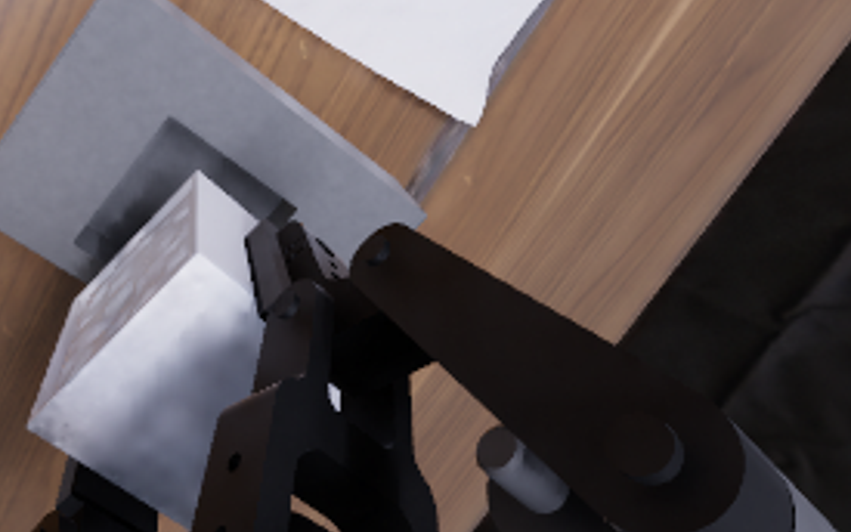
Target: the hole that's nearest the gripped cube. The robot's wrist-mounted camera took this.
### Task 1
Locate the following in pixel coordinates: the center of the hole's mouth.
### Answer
(185, 226)

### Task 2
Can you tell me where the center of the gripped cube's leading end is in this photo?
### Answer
(201, 290)

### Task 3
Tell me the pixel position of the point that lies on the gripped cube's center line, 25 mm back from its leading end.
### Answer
(202, 341)

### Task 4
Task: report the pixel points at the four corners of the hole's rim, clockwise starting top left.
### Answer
(169, 114), (298, 208), (198, 323), (71, 243)

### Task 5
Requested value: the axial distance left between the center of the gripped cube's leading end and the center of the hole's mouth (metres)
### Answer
0.0309

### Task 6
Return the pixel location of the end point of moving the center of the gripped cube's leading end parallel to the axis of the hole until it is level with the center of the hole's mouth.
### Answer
(201, 243)

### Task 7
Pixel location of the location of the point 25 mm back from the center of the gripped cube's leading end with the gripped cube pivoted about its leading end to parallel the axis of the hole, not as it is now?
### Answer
(201, 342)

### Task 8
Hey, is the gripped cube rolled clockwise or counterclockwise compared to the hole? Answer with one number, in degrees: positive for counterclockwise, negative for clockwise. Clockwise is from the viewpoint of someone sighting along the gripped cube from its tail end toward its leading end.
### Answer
-5

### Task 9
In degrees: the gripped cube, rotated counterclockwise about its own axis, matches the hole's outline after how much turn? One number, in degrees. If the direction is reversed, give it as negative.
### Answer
5

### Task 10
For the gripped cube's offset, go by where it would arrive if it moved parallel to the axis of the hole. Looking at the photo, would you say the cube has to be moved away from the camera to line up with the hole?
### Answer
No

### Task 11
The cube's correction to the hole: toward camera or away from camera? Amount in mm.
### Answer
Toward camera, 6.3 mm.
